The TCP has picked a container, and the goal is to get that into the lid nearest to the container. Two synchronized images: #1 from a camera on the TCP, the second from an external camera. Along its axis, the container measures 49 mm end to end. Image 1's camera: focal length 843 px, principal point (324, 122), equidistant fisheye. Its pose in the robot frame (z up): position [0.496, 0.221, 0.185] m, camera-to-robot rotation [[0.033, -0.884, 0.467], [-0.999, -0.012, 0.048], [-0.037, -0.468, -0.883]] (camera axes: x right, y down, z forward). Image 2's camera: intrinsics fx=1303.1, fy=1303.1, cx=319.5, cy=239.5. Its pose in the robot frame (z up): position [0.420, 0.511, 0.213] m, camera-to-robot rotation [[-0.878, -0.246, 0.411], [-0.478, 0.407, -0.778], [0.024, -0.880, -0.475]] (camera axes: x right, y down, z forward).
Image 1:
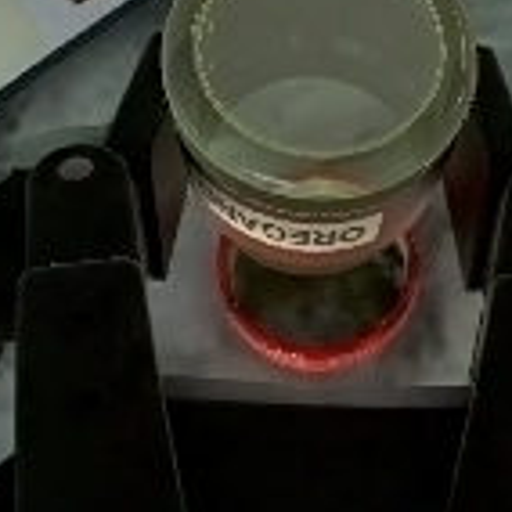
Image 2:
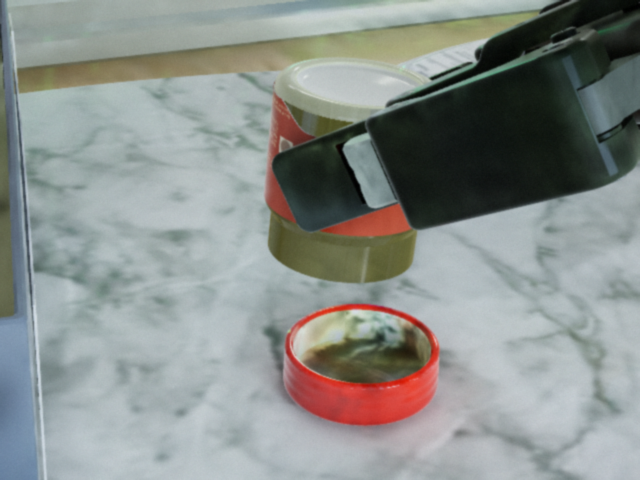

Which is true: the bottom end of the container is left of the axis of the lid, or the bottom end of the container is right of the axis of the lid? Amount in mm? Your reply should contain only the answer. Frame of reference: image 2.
left, 7 mm
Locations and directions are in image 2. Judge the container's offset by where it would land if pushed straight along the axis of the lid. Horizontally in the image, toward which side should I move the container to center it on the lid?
The right.
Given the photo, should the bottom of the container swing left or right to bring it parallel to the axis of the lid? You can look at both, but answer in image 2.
right
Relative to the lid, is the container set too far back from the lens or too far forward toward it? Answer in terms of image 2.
Too far back from the lens, 3 mm.
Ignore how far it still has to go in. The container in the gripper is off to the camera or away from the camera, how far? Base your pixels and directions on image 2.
Away from the camera, 3 mm.
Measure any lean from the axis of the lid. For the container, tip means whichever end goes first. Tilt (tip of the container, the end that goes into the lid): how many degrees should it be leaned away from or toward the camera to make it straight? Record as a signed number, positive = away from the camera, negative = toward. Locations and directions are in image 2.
3°
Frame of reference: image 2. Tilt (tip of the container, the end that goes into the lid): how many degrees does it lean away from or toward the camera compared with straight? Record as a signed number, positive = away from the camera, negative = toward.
-3°
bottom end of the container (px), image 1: (311, 171)
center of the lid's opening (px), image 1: (317, 259)
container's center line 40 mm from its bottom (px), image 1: (317, 69)
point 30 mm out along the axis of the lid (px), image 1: (309, 206)
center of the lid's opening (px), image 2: (362, 342)
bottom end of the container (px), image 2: (340, 249)
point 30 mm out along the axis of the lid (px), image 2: (366, 249)
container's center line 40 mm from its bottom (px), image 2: (357, 112)
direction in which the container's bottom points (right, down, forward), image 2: [-0.10, 0.90, 0.43]
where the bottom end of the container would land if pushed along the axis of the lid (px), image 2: (337, 335)
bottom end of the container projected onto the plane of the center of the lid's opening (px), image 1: (317, 225)
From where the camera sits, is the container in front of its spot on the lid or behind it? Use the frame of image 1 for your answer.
behind
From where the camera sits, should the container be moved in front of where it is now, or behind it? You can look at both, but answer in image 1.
in front
